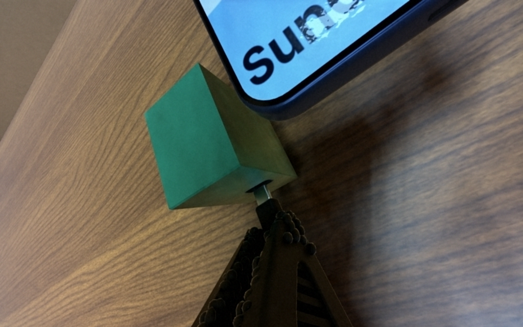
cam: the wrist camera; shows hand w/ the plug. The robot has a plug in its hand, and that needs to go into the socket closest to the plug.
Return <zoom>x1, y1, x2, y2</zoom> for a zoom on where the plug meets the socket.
<zoom>210, 150, 310, 250</zoom>
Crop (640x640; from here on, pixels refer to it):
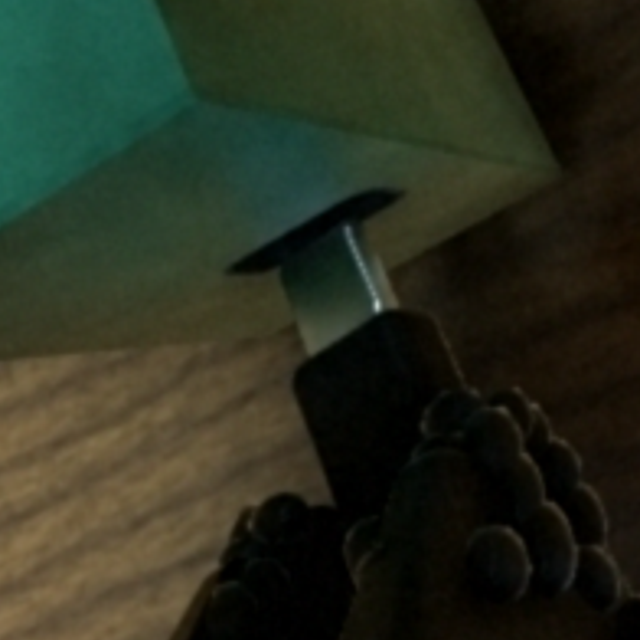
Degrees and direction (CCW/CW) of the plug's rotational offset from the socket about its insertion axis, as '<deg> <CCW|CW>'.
11 CCW
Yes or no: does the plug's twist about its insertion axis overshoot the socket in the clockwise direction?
No
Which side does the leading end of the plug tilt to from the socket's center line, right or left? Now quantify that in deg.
1 degree right
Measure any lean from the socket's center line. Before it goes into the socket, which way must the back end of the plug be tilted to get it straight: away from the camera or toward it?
The back end must be tilted 6° away from the camera.
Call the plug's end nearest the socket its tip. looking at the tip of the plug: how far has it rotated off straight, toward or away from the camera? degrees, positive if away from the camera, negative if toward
+6°
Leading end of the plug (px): [316, 241]
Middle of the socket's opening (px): [315, 232]
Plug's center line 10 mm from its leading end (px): [368, 368]
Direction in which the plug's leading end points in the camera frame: [-0.37, -0.83, 0.42]
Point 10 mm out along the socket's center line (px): [370, 360]
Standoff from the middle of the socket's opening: 0.6 mm
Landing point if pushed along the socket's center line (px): [313, 234]
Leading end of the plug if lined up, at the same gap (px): [318, 239]
